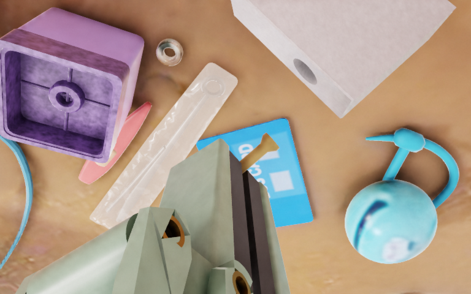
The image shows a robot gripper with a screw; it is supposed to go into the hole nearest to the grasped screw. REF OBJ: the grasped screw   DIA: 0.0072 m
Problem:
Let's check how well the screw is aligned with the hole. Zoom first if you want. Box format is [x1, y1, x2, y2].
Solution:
[200, 0, 390, 190]
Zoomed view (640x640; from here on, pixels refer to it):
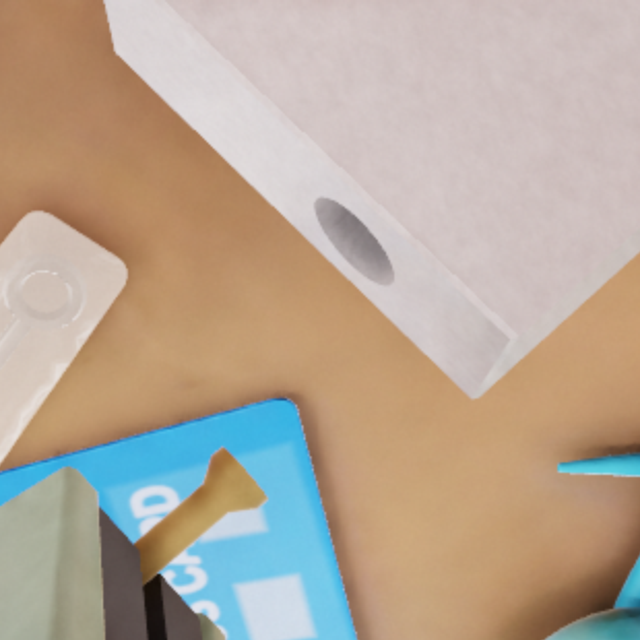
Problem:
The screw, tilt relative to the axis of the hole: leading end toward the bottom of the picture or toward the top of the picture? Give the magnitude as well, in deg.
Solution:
down, 1°
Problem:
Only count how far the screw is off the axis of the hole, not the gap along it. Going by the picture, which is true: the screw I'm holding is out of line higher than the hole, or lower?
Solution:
lower
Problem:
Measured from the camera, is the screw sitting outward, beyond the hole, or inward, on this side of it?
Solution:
Outward
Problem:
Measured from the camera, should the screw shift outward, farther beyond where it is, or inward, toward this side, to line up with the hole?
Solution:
Inward
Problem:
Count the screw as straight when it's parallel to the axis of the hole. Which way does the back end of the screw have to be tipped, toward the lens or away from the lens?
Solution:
Toward the lens
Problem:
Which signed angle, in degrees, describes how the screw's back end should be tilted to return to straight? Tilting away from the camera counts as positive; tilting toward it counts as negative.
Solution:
-3°
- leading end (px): (245, 473)
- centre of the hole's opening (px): (353, 242)
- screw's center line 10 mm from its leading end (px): (171, 536)
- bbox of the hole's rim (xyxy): [314, 197, 394, 285]
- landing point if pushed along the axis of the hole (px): (374, 356)
